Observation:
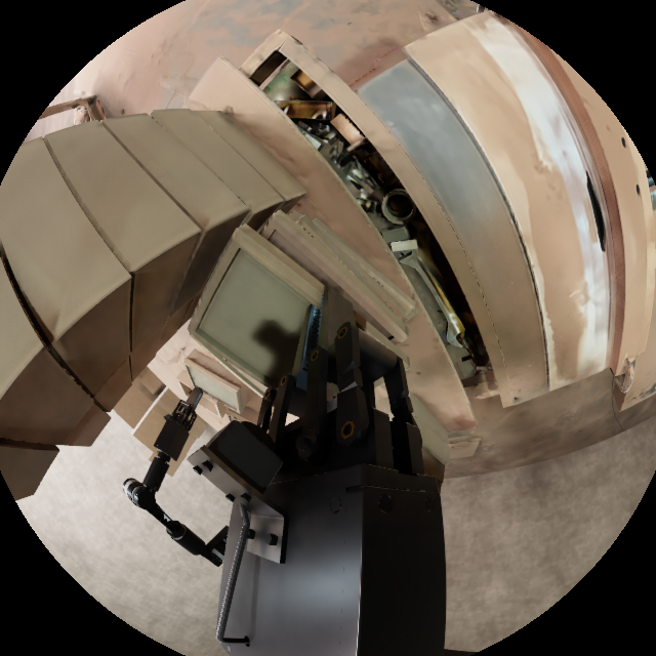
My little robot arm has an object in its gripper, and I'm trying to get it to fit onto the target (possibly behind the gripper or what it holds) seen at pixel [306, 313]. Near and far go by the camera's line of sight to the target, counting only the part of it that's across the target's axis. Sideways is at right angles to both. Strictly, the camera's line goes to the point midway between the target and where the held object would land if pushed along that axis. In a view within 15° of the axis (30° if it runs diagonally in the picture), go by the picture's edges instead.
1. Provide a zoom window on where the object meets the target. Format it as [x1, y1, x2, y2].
[130, 140, 460, 470]
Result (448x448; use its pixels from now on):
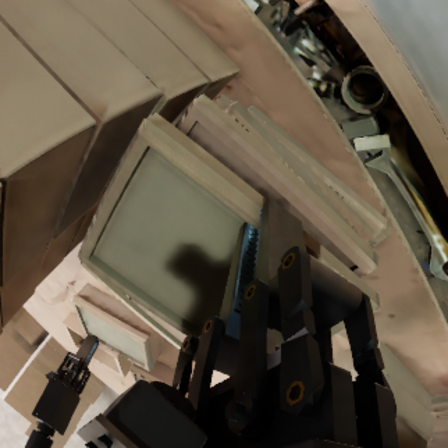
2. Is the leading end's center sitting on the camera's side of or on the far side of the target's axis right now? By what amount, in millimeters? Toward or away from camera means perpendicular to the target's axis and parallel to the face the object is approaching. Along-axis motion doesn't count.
Camera's side, 6 mm
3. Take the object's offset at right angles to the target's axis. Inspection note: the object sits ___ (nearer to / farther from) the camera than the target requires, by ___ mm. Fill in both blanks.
Nearer to, 6 mm
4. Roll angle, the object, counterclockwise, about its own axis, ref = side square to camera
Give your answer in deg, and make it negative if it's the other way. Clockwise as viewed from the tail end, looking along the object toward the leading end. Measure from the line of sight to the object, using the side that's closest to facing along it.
-16
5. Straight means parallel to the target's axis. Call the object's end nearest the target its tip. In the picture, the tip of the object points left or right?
left
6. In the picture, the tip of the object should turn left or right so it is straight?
right
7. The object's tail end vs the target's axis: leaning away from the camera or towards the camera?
Towards
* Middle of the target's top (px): [239, 235]
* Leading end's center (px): [216, 270]
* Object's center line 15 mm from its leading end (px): [210, 285]
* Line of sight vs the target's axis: 44°
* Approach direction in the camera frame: [0.32, -0.62, 0.72]
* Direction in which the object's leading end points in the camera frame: [0.17, -0.60, 0.79]
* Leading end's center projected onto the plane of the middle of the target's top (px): [242, 231]
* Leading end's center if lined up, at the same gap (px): [213, 274]
